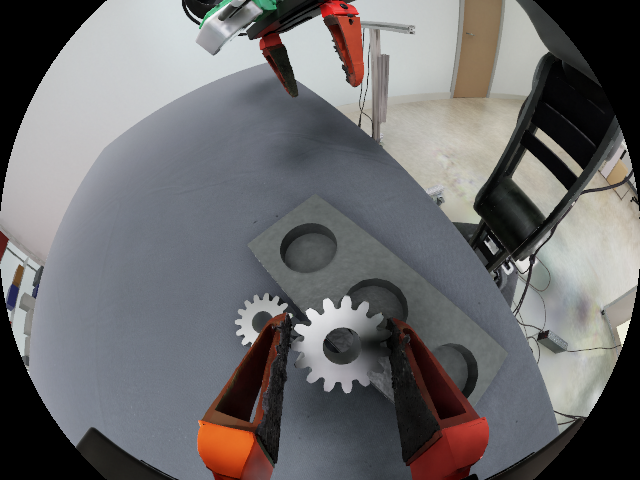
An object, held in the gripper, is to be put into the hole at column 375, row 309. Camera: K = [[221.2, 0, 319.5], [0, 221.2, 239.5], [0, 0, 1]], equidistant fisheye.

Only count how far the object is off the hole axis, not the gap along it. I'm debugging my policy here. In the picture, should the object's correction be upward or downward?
Upward
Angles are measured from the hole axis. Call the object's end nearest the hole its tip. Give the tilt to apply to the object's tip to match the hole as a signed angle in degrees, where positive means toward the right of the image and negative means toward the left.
+5.9°
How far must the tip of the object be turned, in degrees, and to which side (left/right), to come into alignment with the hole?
5.9 degrees, right
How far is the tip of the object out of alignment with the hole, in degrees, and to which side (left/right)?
5.9 degrees, left
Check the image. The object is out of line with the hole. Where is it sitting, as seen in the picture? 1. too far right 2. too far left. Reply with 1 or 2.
2
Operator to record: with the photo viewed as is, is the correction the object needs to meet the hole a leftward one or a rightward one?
Rightward
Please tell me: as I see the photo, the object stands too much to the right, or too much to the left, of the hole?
Too much to the left
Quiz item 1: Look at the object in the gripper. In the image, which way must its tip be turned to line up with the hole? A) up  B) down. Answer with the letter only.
B
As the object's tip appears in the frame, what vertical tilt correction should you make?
Tip tilted down
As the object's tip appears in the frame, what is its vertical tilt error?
Tip tilted up
